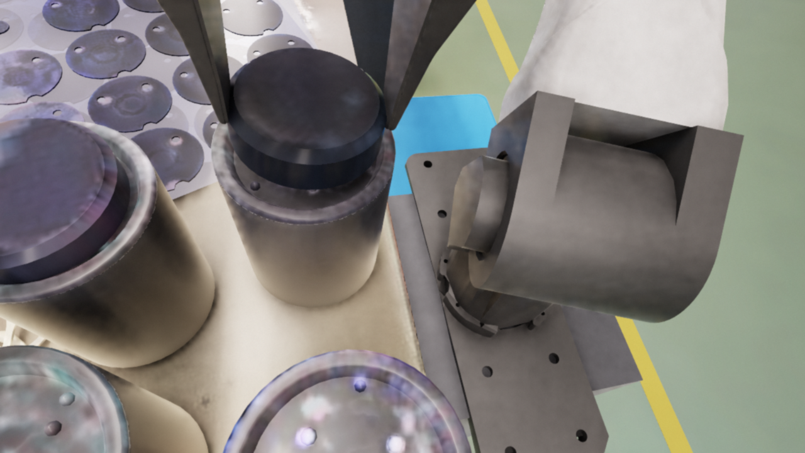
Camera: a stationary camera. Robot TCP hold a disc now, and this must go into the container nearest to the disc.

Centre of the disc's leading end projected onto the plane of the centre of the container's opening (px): [308, 137]
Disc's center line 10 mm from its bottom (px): [308, 110]
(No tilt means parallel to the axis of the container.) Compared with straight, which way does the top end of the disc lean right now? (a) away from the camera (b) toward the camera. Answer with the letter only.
a
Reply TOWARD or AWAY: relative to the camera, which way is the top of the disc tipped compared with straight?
AWAY
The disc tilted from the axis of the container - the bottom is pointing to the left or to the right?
Left
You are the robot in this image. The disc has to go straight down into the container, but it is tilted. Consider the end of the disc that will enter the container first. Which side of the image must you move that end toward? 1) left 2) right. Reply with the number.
2
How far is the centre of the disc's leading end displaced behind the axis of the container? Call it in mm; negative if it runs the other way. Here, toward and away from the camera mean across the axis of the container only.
2.7
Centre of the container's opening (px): [306, 142]
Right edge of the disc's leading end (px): [380, 130]
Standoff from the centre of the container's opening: 4.7 mm
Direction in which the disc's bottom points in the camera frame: [-0.20, 0.52, 0.83]
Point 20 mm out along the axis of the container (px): [303, 106]
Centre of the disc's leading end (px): [308, 129]
